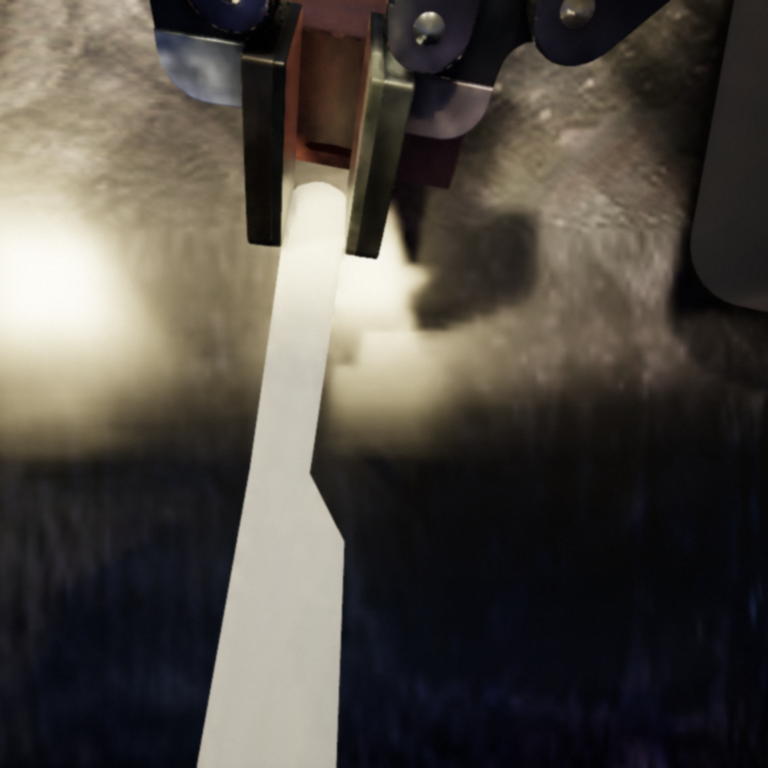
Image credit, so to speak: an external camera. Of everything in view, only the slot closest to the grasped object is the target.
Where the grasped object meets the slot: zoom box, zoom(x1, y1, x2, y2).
zoom(170, 130, 440, 400)
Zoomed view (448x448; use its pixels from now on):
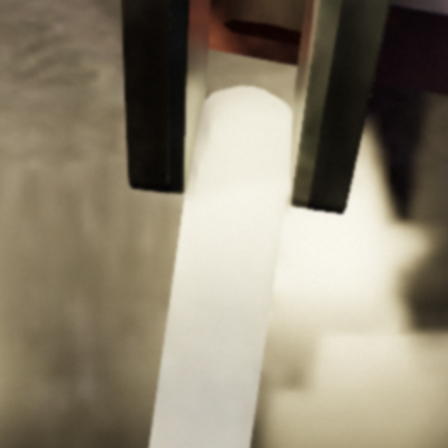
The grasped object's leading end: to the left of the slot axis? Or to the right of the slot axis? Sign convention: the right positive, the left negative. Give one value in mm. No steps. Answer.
-1.1
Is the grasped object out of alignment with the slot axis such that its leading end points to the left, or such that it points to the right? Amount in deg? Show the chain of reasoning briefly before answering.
Leading end at (249, 90)
50 mm back along its center line: (216, 403)
If it were straight, that would be at (166, 394)
The difference has a component of 50.6 px to the right
At about 9.95 px/mm, that's 50.6 / 9.95 = 5.1 mm
Its tail end leans asin(5.1 / 50) = 6° that way, so its leading end points to the left
Answer: left, 6°
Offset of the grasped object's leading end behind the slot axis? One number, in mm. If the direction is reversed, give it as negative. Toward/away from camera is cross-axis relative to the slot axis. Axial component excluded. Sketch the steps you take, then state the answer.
Leading end at (249, 90), slot at (273, 32)
Gap along the axis ≈ 7.5 mm
Pushed straight in, it lands at (258, 56)
Its miss has a component of 27.6 px away from the viewer
Scale that way ≈ 6.45 px/mm
Offset = 27.6 / 6.45 = 4.3 mm
Answer: 4.3
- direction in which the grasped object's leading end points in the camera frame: [0.00, -0.84, 0.54]
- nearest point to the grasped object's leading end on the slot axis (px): (264, 66)
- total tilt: 6°
